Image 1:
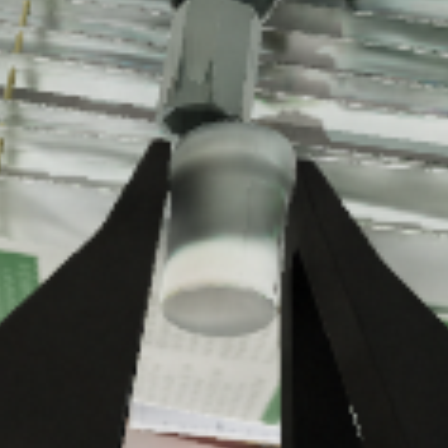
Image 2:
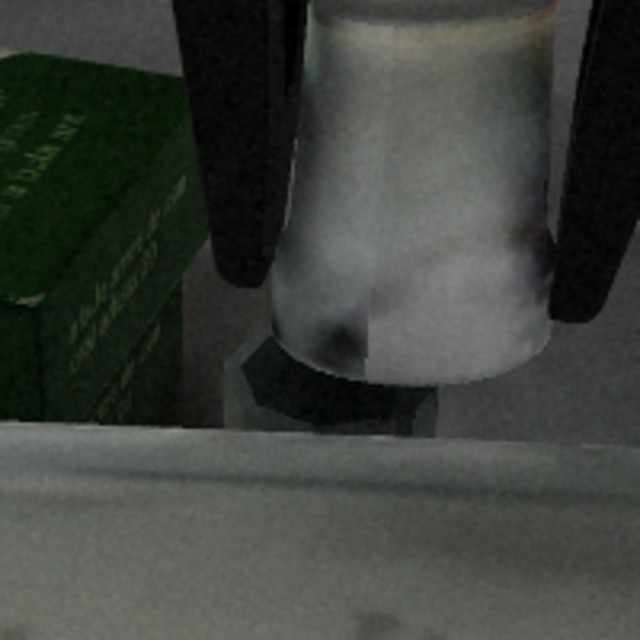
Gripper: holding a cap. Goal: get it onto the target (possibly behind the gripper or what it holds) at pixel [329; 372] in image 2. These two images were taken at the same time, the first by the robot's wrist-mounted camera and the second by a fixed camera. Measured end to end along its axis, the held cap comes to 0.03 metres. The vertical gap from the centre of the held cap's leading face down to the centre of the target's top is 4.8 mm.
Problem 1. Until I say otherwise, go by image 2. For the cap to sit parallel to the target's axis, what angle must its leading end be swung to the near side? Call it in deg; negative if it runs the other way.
-10
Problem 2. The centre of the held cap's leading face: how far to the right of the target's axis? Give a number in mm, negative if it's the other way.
6.1
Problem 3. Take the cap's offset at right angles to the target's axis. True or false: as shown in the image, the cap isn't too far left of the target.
True
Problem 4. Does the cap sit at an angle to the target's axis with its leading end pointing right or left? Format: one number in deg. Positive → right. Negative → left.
-1
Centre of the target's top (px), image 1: (202, 125)
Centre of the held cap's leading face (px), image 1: (233, 155)
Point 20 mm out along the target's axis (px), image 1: (187, 232)
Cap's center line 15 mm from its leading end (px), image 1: (226, 229)
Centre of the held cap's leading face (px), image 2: (408, 332)
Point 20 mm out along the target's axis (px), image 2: (336, 173)
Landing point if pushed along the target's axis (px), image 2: (405, 378)
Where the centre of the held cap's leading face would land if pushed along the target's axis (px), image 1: (235, 130)
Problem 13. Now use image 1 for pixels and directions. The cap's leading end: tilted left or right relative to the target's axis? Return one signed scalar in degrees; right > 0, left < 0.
-1
